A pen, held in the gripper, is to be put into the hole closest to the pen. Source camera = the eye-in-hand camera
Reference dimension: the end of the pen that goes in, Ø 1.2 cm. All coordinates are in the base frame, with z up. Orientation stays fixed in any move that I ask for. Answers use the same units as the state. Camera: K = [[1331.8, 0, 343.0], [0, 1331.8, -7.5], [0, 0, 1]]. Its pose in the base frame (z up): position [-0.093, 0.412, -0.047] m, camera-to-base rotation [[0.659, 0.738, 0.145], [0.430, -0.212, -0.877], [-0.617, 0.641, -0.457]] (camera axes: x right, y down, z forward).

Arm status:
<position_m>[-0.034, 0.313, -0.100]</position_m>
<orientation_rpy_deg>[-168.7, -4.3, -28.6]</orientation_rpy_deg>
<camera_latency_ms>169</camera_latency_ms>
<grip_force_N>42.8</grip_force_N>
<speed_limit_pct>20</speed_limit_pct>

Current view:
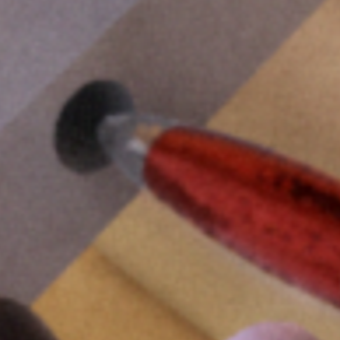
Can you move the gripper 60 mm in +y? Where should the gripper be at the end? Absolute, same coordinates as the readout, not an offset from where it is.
[-0.034, 0.373, -0.100]
